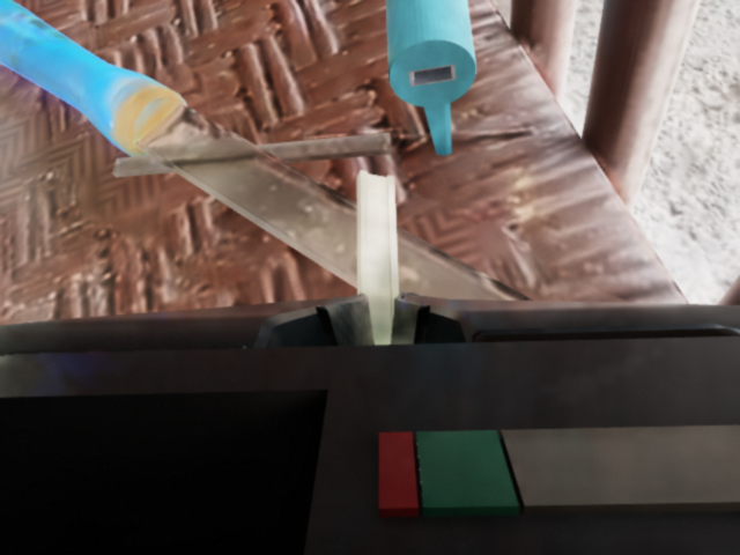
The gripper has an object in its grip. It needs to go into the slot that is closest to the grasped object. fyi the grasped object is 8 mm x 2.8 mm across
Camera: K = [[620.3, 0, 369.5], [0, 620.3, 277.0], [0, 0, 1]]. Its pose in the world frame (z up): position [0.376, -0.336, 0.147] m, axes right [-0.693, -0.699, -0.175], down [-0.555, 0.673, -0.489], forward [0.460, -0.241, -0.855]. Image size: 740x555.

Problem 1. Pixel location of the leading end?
x=375, y=176
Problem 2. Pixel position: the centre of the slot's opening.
x=432, y=75
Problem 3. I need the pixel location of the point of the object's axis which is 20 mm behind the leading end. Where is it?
x=377, y=254
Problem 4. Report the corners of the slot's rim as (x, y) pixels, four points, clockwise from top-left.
x=412, y=72, x=450, y=66, x=452, y=78, x=414, y=84
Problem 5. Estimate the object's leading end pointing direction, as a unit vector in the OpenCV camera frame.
[-0.01, -0.89, 0.46]
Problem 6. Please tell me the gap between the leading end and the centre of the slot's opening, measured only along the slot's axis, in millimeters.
26.7
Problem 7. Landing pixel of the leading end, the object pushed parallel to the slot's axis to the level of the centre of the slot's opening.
x=373, y=91
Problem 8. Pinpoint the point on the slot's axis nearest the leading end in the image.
x=439, y=162
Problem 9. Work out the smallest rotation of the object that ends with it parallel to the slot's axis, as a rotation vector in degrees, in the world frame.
[2, 2, 0]
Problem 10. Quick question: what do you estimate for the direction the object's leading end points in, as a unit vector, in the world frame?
[0.71, -0.70, 0.04]
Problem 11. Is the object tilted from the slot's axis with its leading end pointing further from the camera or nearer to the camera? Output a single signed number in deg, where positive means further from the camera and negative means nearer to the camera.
-2
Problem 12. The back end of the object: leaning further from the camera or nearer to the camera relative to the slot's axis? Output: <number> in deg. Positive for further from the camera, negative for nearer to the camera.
2
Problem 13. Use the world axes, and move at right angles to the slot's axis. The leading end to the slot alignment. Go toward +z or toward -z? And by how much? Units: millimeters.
2.3 mm +z
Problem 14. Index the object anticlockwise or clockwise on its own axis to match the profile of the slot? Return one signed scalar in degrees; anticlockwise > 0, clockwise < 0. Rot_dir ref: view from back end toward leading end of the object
29
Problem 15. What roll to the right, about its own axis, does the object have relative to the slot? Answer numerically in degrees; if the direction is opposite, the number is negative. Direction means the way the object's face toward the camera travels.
29
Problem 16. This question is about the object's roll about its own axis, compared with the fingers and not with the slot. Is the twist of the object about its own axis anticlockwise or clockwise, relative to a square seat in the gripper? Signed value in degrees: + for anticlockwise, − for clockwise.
-20
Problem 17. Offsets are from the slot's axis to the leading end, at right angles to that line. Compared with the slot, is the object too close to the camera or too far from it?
Too far
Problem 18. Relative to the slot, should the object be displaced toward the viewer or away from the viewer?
Toward the viewer
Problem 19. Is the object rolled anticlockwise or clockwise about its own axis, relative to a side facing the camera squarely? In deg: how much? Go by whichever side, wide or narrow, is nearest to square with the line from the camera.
19° clockwise
